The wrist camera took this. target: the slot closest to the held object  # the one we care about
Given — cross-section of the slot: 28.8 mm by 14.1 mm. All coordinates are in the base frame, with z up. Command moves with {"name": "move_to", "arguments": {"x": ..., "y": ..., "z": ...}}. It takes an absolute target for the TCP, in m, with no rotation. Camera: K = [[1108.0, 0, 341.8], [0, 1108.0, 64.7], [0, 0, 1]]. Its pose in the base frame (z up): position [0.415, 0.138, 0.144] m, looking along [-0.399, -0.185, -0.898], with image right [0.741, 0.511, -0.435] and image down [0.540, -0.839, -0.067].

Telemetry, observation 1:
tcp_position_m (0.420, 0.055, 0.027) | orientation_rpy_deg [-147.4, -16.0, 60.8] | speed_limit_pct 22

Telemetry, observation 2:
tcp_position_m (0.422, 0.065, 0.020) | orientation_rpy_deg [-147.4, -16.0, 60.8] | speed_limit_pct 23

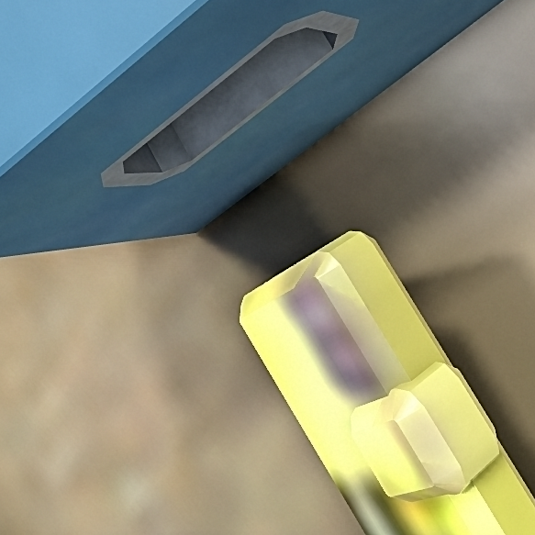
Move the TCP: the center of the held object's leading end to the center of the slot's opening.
{"name": "move_to", "arguments": {"x": 0.408, "y": 0.079, "z": 0.029}}
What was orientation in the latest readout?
[-147.4, -16.0, 60.8]
